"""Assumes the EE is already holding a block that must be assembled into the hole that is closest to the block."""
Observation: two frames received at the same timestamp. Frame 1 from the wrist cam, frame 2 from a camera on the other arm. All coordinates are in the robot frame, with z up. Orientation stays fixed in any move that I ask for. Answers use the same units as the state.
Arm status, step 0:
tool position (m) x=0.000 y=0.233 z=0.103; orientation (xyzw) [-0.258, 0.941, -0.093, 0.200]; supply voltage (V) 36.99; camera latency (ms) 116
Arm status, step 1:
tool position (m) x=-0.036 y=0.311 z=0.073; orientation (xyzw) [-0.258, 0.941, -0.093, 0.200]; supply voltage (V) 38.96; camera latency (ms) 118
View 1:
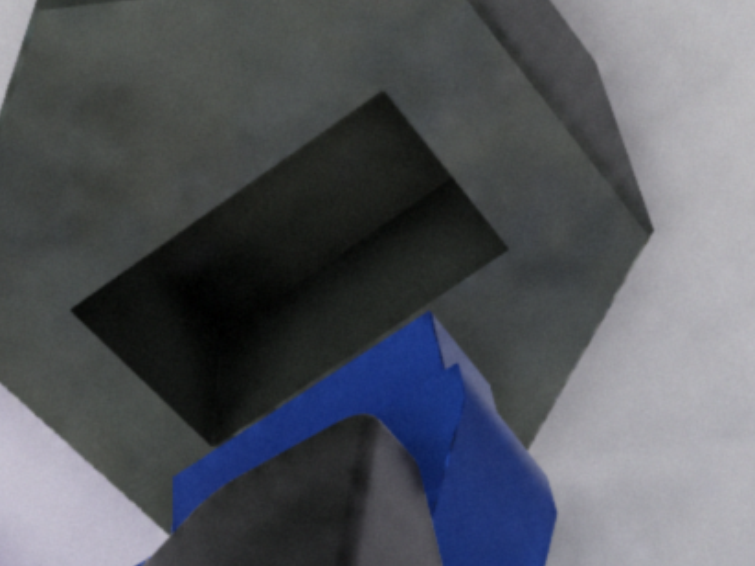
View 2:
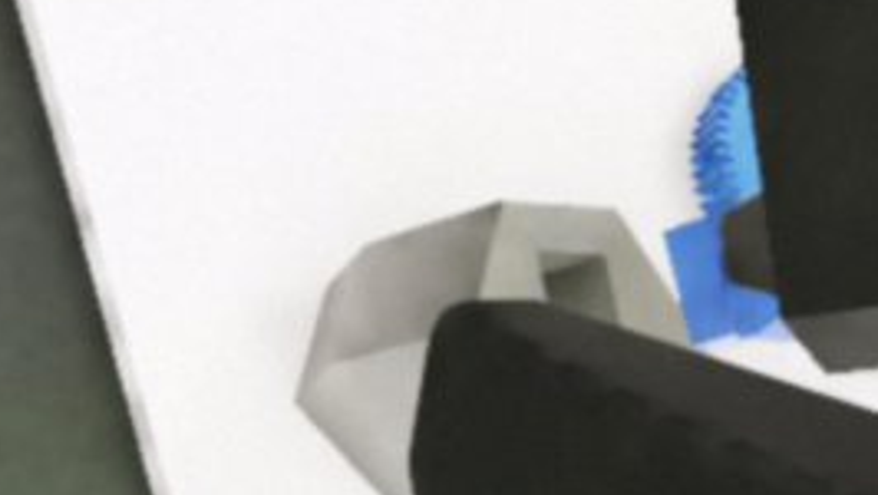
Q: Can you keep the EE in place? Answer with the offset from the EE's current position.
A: x=0.000 y=0.000 z=0.000
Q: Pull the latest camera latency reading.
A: 118 ms
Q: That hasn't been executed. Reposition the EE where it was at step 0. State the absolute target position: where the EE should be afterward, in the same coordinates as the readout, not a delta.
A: x=0.000 y=0.233 z=0.103
